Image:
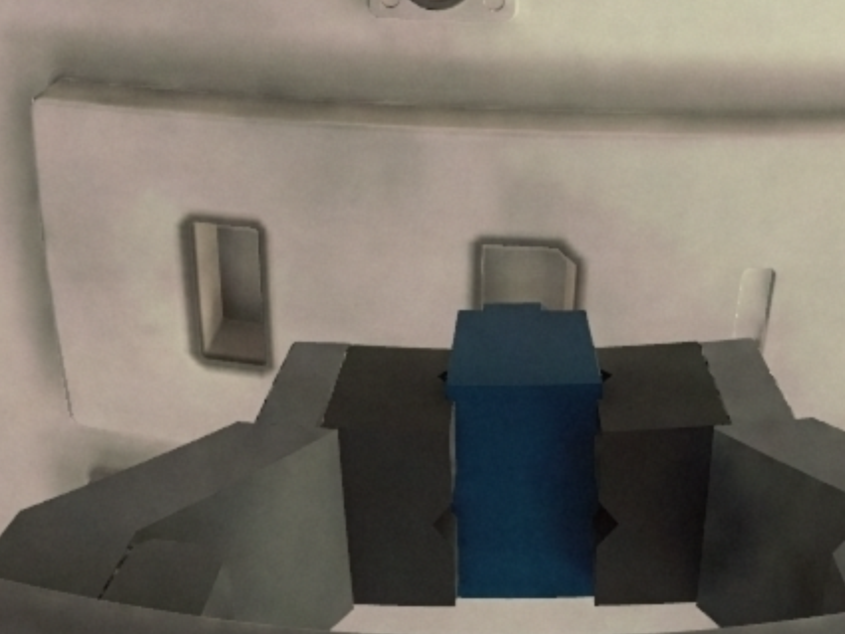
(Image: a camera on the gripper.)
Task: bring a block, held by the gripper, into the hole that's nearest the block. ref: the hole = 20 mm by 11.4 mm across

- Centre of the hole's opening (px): [526, 317]
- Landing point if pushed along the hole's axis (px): [520, 287]

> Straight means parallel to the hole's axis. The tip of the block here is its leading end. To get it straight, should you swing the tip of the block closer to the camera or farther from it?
closer

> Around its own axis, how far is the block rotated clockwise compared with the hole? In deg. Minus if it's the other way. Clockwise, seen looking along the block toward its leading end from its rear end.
-3

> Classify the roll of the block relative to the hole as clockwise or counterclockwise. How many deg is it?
Counterclockwise, 3°

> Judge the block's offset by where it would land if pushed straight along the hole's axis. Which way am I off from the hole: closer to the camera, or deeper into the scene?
Closer to the camera.
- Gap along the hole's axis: 19.4 mm
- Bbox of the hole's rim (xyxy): [478, 246, 576, 383]
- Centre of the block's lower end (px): [523, 375]
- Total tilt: 10°
